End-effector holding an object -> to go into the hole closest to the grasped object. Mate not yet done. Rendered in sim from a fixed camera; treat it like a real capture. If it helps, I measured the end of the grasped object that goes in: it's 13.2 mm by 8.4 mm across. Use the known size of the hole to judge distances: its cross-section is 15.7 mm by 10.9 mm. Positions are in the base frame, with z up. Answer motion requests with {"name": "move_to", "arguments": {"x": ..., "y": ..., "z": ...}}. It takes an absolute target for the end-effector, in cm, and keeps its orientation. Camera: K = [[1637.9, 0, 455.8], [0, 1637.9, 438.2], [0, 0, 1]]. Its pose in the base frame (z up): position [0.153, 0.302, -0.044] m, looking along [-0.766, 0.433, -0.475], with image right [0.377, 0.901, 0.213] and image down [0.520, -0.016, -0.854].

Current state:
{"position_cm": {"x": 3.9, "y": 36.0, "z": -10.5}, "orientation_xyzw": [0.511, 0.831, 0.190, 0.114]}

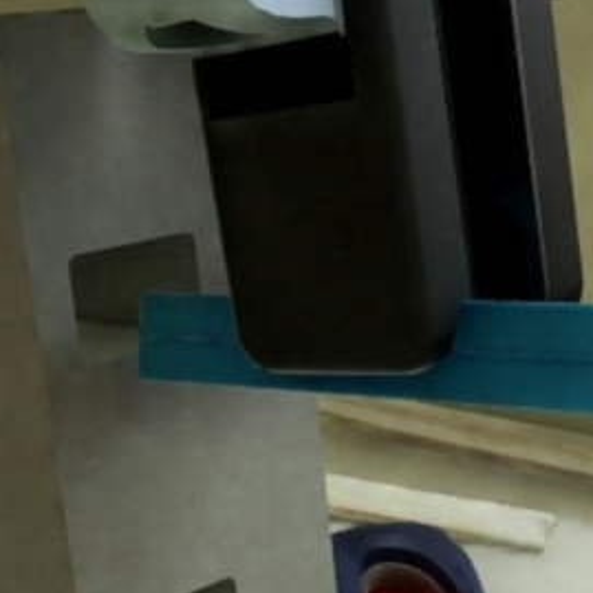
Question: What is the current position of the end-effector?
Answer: {"x": 3.9, "y": 36.0, "z": -10.5}
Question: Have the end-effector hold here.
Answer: {"name": "move_to", "arguments": {"x": 3.9, "y": 36.0, "z": -10.5}}
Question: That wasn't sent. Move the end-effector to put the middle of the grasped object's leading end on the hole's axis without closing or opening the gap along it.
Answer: {"name": "move_to", "arguments": {"x": 3.8, "y": 35.9, "z": -10.2}}
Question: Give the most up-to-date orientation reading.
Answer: [0.511, 0.831, 0.190, 0.114]
